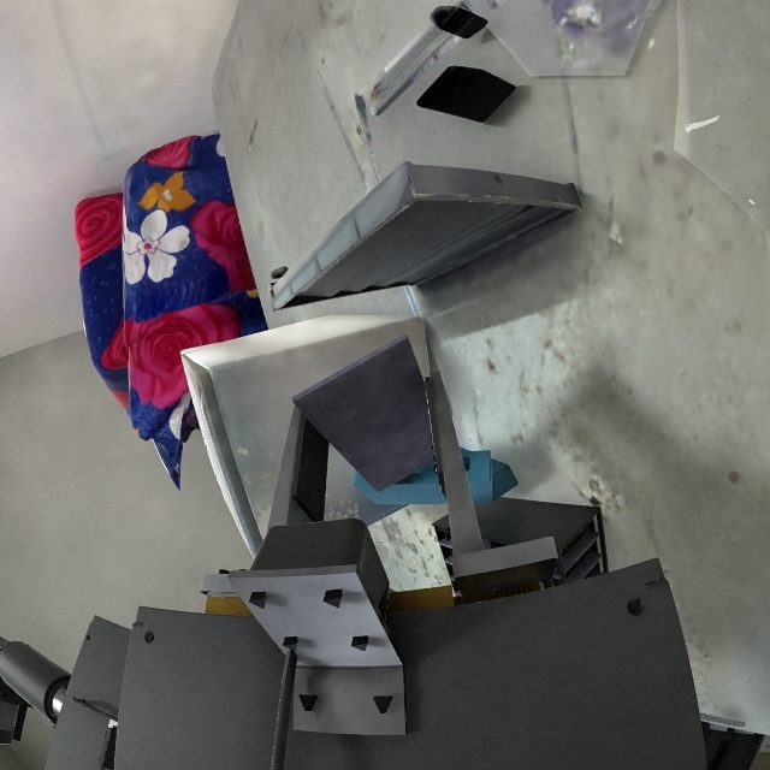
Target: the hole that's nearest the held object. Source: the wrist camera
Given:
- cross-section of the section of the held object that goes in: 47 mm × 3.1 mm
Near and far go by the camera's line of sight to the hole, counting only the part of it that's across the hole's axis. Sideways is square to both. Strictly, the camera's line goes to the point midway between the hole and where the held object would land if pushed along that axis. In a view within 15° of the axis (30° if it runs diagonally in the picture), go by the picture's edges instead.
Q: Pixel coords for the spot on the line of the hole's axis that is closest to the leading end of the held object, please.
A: x=424, y=464
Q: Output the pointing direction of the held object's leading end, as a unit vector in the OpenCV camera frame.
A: [0.26, 0.52, 0.81]
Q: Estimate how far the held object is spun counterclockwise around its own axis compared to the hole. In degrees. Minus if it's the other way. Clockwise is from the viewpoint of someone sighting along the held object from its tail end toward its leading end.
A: +30
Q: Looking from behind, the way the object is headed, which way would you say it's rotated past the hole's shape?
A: Counterclockwise.
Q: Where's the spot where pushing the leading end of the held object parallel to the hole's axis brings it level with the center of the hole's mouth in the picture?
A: x=412, y=472
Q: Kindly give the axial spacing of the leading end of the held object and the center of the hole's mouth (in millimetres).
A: 2 mm
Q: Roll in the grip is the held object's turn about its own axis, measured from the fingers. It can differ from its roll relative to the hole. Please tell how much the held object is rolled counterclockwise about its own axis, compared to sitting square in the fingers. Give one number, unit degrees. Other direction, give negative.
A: +21
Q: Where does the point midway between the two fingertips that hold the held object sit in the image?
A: x=373, y=408
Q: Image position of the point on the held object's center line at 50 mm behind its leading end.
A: x=390, y=436
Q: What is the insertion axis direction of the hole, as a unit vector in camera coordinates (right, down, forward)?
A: [0.26, 0.51, 0.82]
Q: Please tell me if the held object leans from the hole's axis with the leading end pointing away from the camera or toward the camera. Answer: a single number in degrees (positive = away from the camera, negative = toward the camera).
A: -1
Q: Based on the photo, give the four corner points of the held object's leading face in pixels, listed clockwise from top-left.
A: x=376, y=489, x=446, y=450, x=448, y=453, x=378, y=493
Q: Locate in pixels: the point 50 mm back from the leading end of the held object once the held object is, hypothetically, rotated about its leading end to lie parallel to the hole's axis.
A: x=390, y=437
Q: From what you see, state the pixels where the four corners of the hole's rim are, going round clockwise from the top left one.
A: x=382, y=460, x=469, y=457, x=470, y=470, x=380, y=473
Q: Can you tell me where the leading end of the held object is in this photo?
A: x=412, y=471
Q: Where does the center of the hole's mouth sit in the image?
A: x=424, y=465
